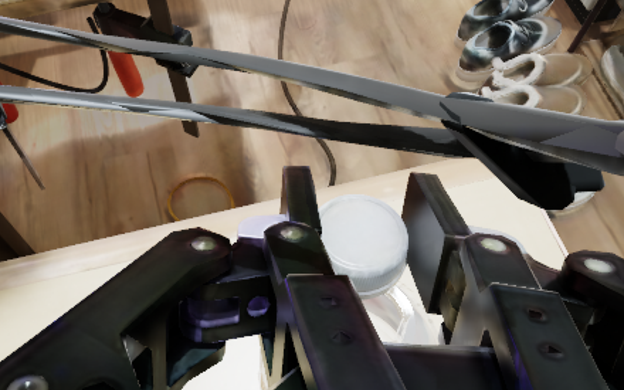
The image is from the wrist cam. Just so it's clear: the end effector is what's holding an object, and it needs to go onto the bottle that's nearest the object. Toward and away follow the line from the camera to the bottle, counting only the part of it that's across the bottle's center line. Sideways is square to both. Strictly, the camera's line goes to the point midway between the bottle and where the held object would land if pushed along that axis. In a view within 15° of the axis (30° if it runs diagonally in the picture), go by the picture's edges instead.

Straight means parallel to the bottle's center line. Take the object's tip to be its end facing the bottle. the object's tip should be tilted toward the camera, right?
no
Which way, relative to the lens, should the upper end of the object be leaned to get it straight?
Toward the lens
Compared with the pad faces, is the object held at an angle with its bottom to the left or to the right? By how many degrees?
0 degrees
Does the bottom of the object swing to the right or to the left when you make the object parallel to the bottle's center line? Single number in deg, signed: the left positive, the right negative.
-1
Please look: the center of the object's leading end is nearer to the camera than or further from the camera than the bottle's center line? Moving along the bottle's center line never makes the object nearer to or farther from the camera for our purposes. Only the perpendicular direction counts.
further
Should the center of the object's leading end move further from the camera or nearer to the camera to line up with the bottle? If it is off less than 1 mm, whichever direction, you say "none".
nearer
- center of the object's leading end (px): (351, 253)
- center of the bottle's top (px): (366, 311)
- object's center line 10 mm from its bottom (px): (358, 234)
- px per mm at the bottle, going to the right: 3.6
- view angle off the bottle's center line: 20 degrees
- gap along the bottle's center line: 13.4 mm
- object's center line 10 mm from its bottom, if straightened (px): (355, 238)
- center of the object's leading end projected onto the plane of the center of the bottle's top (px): (346, 271)
